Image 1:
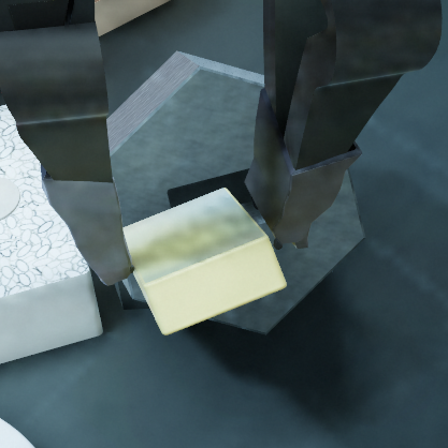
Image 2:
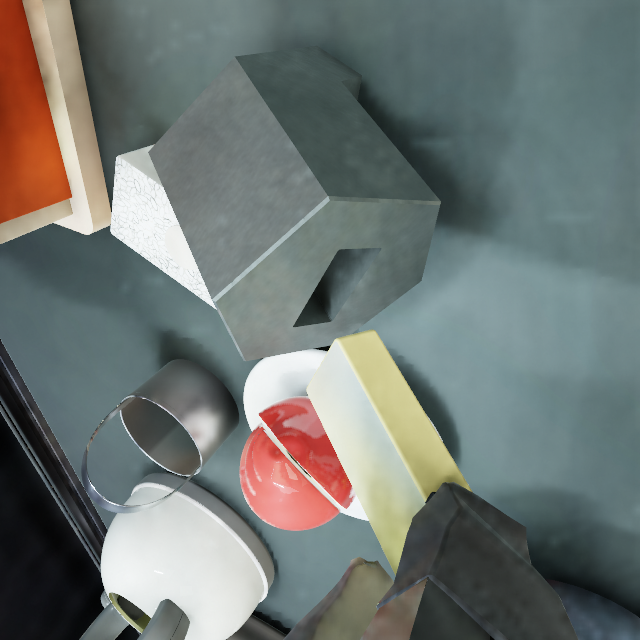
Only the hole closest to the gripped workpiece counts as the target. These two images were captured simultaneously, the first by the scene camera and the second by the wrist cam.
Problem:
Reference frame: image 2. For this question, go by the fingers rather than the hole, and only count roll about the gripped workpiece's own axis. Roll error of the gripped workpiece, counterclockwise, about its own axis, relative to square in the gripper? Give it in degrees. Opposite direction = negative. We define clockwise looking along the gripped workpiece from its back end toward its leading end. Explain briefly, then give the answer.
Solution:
Across its leading end, its midline runs from (318, 365) to (354, 354)
Square in the fingers, that would run from (320, 362) to (352, 357)
So it's rolled about 14° counterclockwise
Answer: 14

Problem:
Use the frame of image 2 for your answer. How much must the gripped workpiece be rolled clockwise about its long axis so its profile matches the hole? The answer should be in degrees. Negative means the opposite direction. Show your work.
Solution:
Across its leading end, its midline runs from (318, 365) to (354, 354)
Matched to the hole, that would run from (319, 363) to (353, 356)
So it's rolled about 7° counterclockwise
Answer: 7

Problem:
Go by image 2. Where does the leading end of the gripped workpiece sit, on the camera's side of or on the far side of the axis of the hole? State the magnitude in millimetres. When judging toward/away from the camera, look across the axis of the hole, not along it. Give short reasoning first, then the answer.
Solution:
Leading end at (337, 359), hole at (334, 289)
Gap along the axis ≈ 11.4 mm
Pushed straight in, it lands at (317, 323)
Its miss has a component of 21.0 px away from the camera
Scale that way ≈ 1.86 px/mm
Offset = 21.0 / 1.86 = 11.3 mm
Answer: Far side, 11.3 mm

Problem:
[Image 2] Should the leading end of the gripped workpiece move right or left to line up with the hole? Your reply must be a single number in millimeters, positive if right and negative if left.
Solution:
8.0

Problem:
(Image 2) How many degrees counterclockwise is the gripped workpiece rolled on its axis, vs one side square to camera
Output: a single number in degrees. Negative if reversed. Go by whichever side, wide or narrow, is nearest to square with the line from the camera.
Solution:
-32

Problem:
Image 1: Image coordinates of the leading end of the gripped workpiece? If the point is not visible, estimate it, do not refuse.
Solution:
(180, 231)

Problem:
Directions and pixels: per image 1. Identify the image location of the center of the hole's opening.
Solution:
(233, 201)

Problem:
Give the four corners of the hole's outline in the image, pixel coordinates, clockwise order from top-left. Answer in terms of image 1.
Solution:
(166, 189), (286, 158), (299, 213), (180, 244)

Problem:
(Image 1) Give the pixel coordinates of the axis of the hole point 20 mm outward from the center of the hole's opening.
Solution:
(244, 213)

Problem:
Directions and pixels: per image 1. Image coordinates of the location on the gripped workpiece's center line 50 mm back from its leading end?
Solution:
(202, 265)

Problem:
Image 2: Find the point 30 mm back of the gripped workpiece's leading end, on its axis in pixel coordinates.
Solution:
(397, 472)

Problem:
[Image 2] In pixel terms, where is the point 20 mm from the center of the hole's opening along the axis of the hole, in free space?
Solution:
(376, 358)

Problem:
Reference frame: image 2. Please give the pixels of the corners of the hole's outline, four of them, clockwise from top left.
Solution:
(338, 249), (382, 247), (332, 321), (292, 327)

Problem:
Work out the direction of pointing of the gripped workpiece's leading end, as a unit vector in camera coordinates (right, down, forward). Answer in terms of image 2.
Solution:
[-0.43, -0.79, 0.44]

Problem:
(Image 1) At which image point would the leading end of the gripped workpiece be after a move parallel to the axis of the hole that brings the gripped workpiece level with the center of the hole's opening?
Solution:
(174, 224)
